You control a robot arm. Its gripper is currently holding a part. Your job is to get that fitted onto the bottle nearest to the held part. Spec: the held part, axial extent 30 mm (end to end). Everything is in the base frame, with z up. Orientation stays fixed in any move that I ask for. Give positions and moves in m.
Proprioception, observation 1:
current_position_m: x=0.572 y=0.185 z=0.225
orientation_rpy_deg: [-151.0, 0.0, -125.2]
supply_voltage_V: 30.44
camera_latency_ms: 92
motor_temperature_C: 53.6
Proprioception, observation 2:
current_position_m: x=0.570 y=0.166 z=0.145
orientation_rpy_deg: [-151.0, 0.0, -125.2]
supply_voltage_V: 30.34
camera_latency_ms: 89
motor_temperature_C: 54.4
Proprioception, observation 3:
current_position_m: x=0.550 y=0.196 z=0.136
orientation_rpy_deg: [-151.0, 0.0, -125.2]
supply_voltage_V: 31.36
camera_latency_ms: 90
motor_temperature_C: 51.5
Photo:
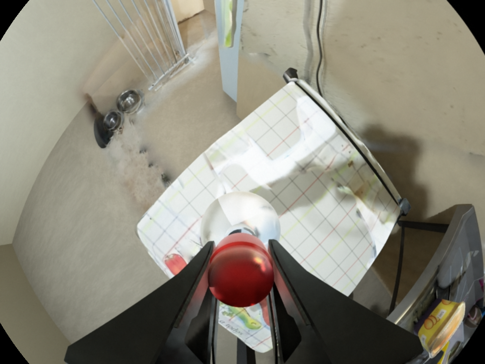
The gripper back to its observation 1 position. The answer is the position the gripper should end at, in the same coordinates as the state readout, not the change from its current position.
x=0.572 y=0.185 z=0.225
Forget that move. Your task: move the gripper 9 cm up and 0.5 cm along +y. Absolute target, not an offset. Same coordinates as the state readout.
x=0.550 y=0.201 z=0.226
